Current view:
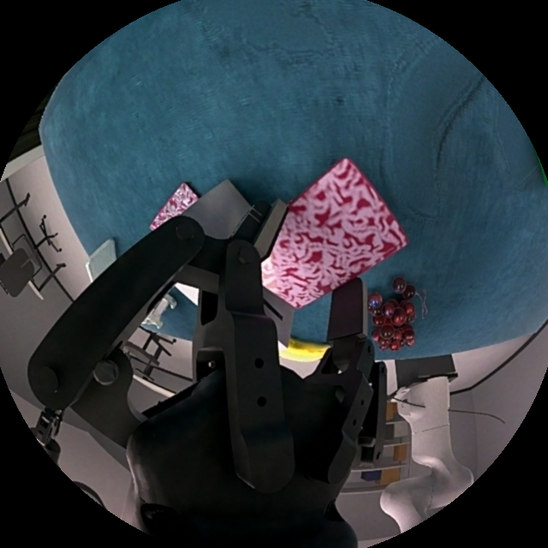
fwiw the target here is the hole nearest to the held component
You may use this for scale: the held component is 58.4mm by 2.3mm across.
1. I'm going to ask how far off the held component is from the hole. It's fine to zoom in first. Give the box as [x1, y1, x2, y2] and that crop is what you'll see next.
[190, 140, 440, 390]
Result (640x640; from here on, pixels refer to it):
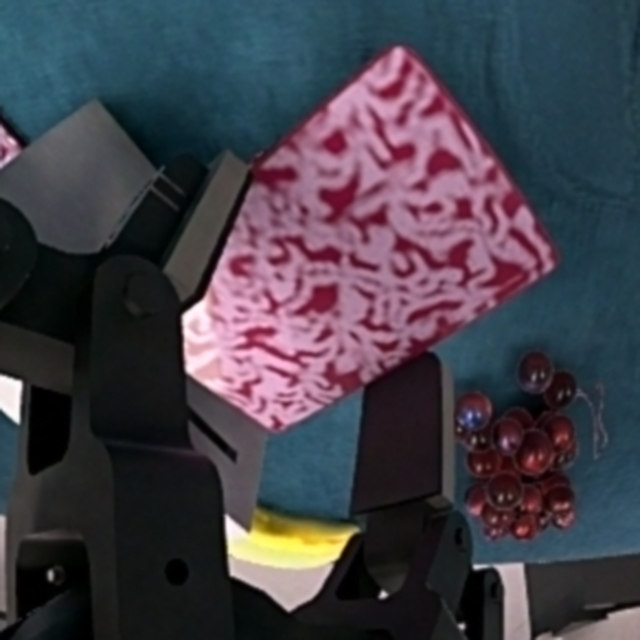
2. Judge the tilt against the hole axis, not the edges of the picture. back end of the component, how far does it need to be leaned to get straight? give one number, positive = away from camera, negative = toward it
+6.2°
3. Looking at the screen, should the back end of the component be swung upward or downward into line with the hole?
downward
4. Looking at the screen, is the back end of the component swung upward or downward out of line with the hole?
upward
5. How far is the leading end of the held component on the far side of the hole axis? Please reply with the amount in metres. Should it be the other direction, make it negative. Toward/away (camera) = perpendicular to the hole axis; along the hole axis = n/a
0.0003
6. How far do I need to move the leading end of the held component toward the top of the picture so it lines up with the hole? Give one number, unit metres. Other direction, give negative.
0.0009
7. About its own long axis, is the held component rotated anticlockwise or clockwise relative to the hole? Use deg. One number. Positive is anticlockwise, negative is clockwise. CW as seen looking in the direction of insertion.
1.3
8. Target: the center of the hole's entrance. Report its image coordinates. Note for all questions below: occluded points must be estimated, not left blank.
(163, 387)
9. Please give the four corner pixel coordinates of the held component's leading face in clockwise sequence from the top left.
(111, 309), (274, 427), (273, 434), (108, 315)
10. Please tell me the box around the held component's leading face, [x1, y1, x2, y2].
[108, 309, 274, 434]
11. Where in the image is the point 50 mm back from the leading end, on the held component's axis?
(347, 268)
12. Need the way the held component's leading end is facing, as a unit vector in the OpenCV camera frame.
[-0.64, 0.48, 0.59]
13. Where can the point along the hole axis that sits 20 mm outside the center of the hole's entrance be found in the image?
(220, 363)
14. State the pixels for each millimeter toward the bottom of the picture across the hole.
3.7
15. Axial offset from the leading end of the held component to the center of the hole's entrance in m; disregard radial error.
0.0118 m
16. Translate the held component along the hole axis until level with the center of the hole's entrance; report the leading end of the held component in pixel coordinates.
(164, 389)
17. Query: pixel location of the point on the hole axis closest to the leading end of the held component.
(195, 373)
